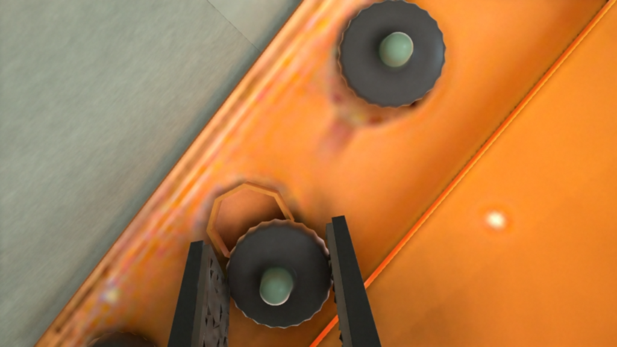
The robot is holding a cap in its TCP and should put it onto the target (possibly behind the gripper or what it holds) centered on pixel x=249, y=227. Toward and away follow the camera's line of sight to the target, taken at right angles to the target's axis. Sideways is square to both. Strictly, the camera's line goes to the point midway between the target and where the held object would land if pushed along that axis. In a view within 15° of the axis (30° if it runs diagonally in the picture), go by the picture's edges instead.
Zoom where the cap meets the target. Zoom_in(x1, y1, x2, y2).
zoom_in(140, 37, 450, 347)
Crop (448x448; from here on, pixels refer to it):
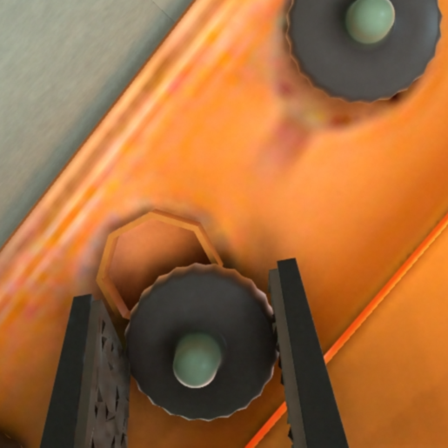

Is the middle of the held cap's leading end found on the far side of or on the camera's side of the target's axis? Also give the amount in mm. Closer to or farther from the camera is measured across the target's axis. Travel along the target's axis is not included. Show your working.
Leading end at (204, 335), target at (158, 274)
Gap along the axis ≈ 3.1 mm
Pushed straight on, it lands at (205, 332)
Its miss has a component of 28.9 px away from the camera
Scale that way ≈ 4.03 px/mm
Offset = 28.9 / 4.03 = 7.2 mm
Answer: far side, 7.2 mm
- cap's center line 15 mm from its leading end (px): (198, 355)
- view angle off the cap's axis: 17 degrees
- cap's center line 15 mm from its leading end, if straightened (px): (197, 356)
